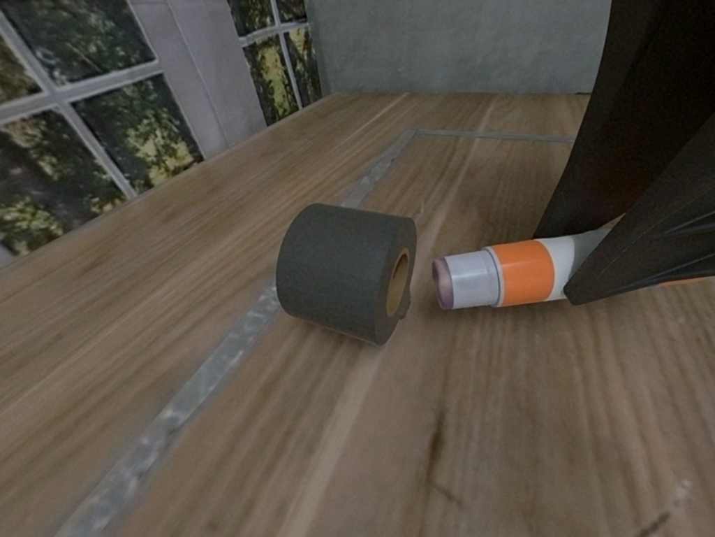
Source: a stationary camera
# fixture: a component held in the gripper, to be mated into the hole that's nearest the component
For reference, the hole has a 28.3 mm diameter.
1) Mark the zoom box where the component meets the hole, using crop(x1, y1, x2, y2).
crop(370, 170, 640, 440)
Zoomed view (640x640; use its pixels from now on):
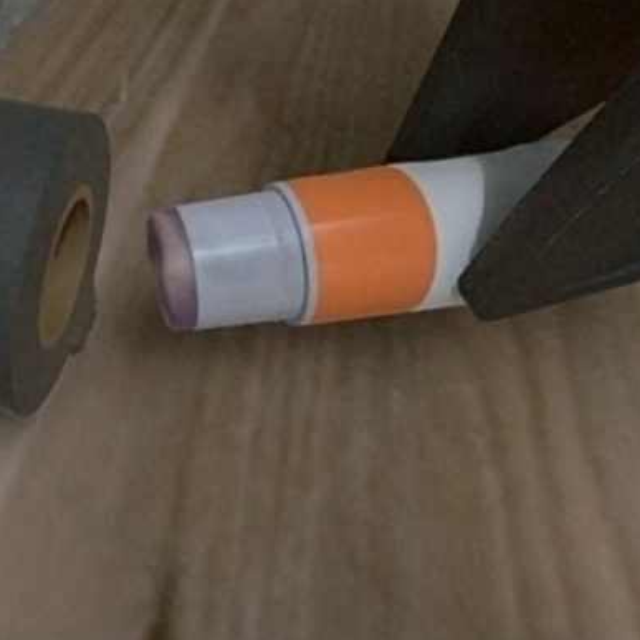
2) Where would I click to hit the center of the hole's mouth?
[67, 266]
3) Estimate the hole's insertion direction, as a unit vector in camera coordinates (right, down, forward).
[-0.91, -0.22, 0.36]
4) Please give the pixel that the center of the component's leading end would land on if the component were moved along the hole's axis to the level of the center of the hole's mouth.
[73, 252]
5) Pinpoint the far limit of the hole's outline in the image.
[81, 269]
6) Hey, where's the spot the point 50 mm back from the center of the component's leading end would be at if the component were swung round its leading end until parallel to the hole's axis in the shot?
[448, 343]
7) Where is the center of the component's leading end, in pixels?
[152, 271]
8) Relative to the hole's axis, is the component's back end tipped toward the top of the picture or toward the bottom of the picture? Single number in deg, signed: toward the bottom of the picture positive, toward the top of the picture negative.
-22
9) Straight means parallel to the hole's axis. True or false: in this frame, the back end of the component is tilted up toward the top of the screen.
True
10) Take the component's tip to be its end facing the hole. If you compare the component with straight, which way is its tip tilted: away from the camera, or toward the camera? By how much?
Toward the camera, 14 degrees
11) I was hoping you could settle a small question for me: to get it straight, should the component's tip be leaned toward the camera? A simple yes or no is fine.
No
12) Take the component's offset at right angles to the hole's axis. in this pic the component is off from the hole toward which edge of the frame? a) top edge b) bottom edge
a
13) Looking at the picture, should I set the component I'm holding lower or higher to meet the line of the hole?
lower
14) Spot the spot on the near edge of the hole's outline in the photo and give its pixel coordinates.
[51, 263]
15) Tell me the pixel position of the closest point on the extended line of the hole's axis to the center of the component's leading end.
[148, 286]
